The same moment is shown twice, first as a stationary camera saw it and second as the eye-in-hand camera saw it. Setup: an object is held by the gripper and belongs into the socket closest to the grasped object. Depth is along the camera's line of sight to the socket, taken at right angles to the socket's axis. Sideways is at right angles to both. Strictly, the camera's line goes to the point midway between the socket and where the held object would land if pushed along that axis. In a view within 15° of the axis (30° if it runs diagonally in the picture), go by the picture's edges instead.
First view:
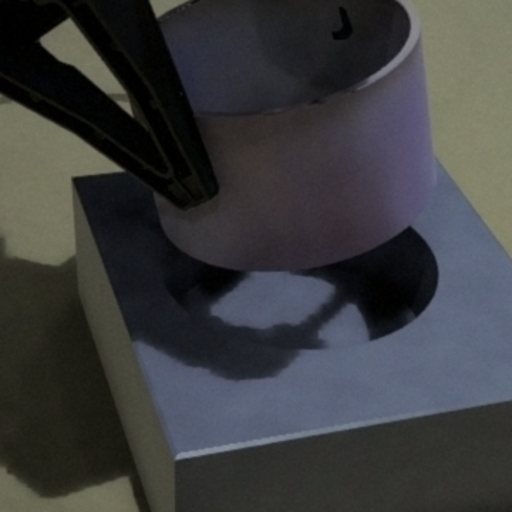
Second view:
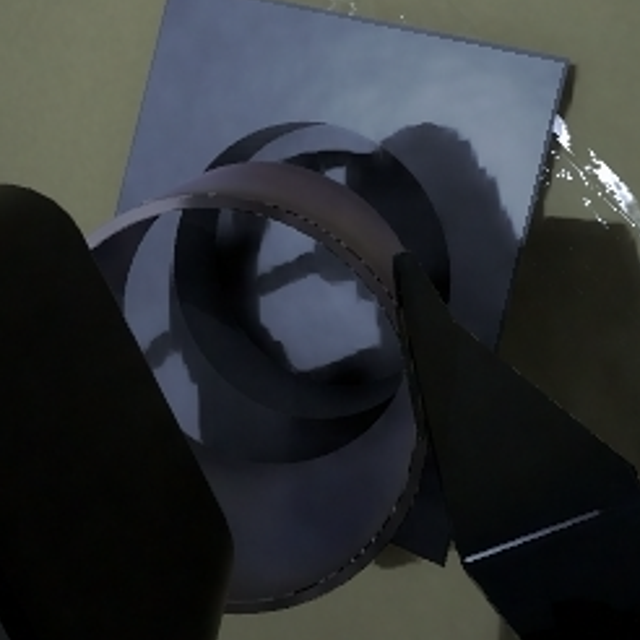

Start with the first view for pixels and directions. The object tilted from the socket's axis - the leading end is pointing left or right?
right
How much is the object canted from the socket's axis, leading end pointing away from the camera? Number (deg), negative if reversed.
1
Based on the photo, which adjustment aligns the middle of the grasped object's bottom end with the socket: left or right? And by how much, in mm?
right, 2.1 mm
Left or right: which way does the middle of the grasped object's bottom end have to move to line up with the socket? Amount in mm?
right, 2.1 mm
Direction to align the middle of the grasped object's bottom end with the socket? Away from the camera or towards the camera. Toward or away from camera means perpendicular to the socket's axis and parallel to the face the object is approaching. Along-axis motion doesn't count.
towards
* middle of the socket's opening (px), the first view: (300, 263)
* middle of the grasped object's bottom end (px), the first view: (297, 190)
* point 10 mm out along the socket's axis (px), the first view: (301, 234)
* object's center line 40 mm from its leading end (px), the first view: (274, 66)
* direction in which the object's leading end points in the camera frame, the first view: [0.13, 0.76, 0.64]
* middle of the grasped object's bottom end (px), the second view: (264, 318)
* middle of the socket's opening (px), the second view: (302, 267)
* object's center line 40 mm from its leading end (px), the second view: (224, 387)
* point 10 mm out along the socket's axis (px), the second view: (290, 273)
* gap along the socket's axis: 18.2 mm
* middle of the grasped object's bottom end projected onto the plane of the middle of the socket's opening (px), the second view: (288, 303)
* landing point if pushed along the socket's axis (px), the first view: (294, 241)
